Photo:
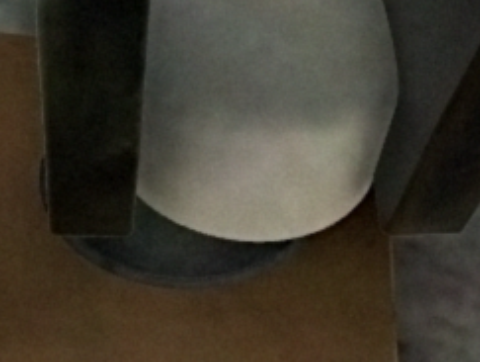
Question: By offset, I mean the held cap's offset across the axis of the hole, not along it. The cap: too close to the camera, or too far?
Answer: Too close
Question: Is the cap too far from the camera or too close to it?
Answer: Too close to the camera, by 1.0 mm.
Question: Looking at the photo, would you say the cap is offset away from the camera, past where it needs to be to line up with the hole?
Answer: No
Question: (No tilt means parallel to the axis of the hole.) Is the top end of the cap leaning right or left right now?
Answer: Right
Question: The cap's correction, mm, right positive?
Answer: -5.3 mm
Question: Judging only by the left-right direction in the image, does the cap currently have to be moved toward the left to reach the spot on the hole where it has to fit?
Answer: Yes
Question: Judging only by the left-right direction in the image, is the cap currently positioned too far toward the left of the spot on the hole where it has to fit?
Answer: No
